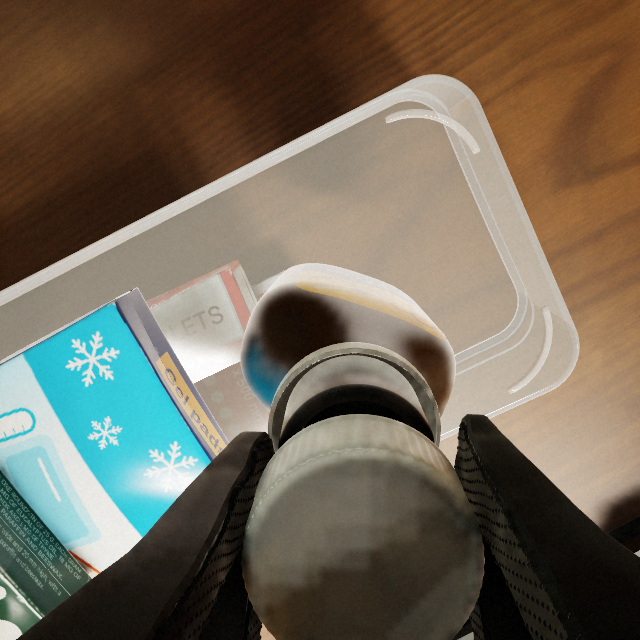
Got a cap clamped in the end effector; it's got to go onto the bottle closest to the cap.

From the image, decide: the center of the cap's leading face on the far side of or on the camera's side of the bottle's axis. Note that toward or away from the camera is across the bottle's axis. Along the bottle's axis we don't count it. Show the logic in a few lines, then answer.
Leading end at [359, 517], bottle at [357, 462]
Gap along the axis ≈ 7.2 mm
Pushed straight on, it lands at [357, 493]
Its miss has a component of 31.4 px away from the camera
Scale that way ≈ 6.03 px/mm
Offset = 31.4 / 6.03 = 5.2 mm
Answer: Far side
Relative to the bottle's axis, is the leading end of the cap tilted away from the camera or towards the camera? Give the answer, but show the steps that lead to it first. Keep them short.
If it were straight, the cap would be seen about 29° from end-on
It's seen about 24° from end-on
Its rear end leans 29 - 24 = 5° towards the camera, so its leading end points away from the camera
Answer: Away
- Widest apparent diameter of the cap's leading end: 213 px
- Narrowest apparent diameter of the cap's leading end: 202 px
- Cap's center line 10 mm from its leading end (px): [361, 551]
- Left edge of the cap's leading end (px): [253, 525]
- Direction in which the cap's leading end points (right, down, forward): [0.03, -0.12, 0.99]
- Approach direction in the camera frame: [0.02, -0.19, 0.98]
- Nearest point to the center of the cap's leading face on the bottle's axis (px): [359, 483]
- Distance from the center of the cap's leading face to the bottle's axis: 5.2 mm
